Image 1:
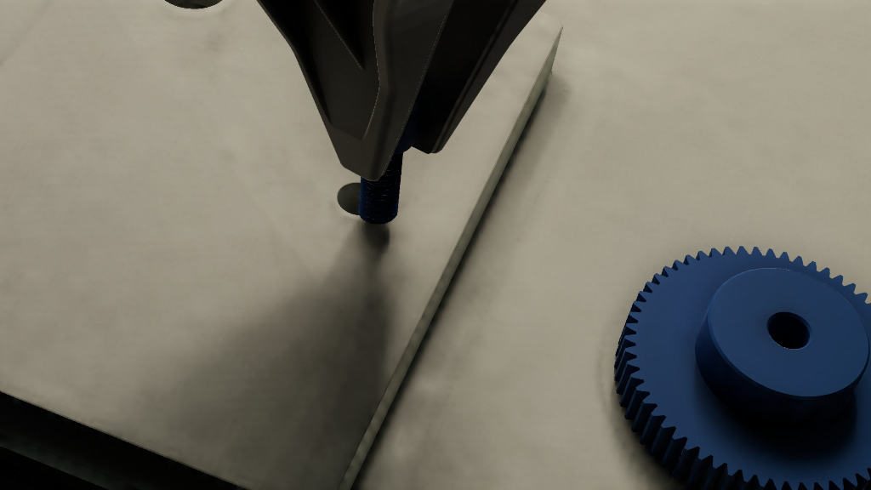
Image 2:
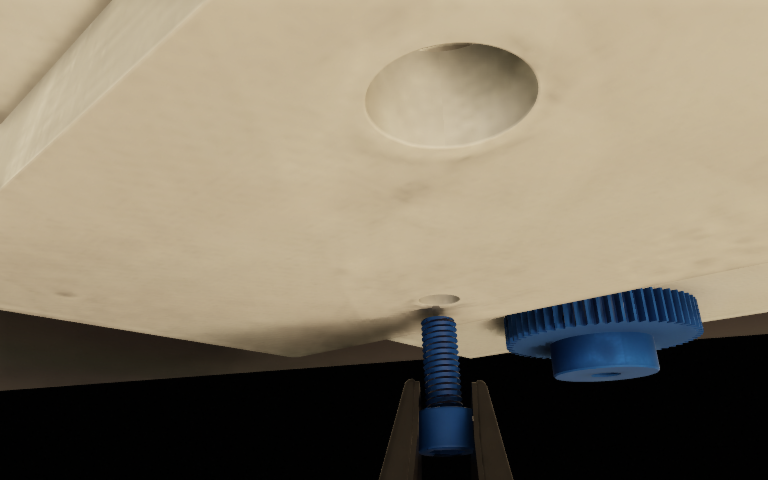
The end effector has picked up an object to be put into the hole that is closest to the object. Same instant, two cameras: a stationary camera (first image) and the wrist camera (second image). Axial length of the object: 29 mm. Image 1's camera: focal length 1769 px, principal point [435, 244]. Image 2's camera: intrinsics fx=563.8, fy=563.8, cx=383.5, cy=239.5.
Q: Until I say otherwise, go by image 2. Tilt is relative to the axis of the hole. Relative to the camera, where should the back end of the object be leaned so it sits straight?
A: Away from the camera
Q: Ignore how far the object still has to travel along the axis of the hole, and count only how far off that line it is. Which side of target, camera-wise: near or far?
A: Far.
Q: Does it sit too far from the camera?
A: Yes.
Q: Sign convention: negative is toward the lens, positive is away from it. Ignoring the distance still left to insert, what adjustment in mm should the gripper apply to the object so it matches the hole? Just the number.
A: -7
